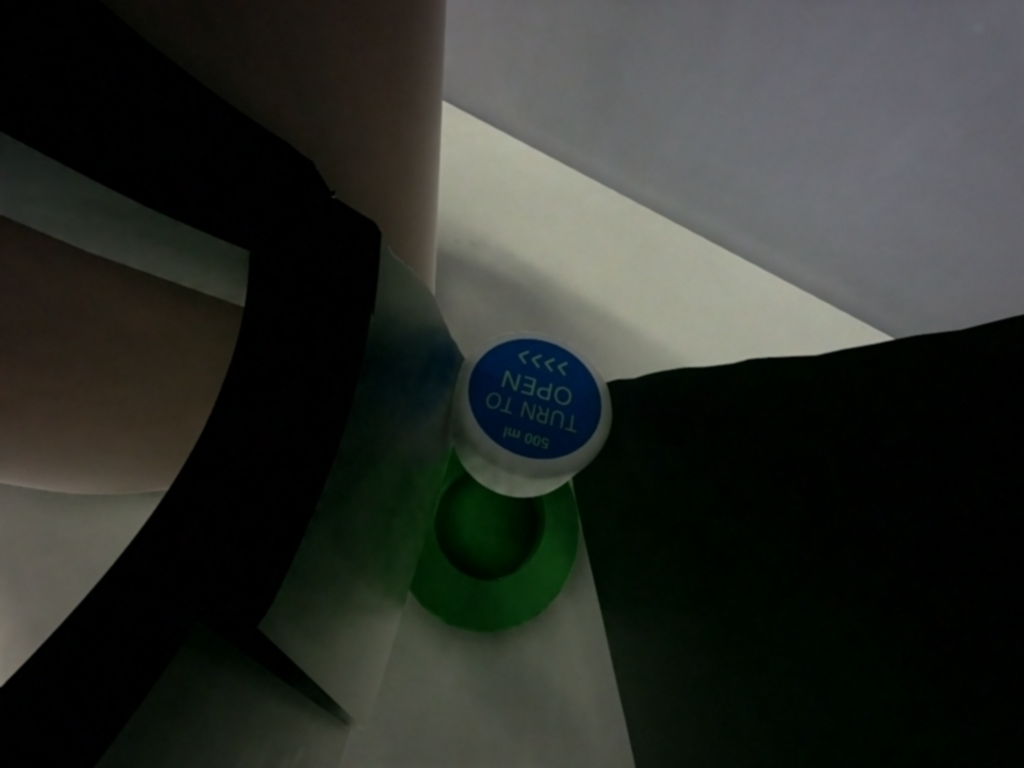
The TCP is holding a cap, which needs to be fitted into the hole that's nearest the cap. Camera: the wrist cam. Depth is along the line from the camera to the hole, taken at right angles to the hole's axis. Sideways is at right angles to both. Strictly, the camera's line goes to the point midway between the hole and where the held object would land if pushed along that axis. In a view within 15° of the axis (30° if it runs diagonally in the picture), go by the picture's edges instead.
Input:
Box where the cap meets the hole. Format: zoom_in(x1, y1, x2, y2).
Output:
zoom_in(320, 350, 620, 650)
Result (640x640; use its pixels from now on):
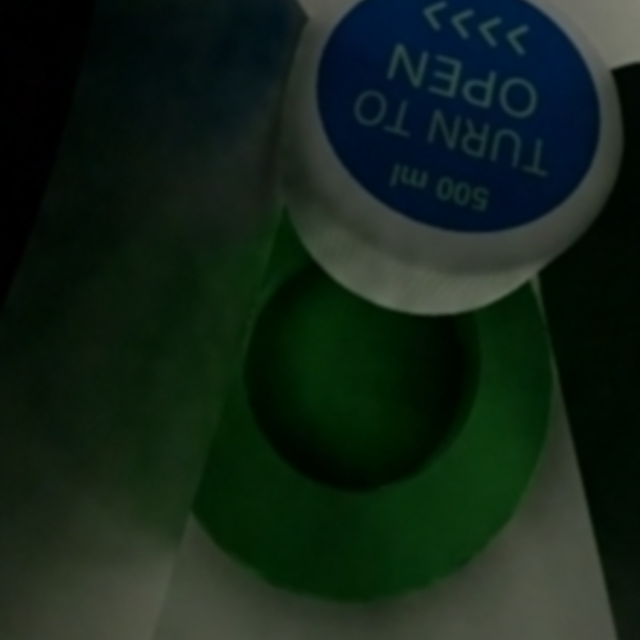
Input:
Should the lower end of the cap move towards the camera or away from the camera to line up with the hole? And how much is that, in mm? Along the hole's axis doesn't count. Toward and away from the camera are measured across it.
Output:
Towards, 12.4 mm
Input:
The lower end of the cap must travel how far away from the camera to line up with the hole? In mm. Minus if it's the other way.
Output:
-12.4
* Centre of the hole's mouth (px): [365, 349]
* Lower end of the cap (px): [426, 164]
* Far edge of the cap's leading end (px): [484, 62]
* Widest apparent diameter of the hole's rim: 257 px
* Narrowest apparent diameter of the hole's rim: 237 px
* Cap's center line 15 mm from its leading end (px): [458, 98]
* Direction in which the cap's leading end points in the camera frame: [-0.16, 0.50, 0.85]
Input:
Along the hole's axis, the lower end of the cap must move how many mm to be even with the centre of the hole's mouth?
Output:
Can't tell exactly when looking along the axis: about 25 to 36 mm. A side view would settle it.
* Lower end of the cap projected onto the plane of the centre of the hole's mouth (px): [382, 255]
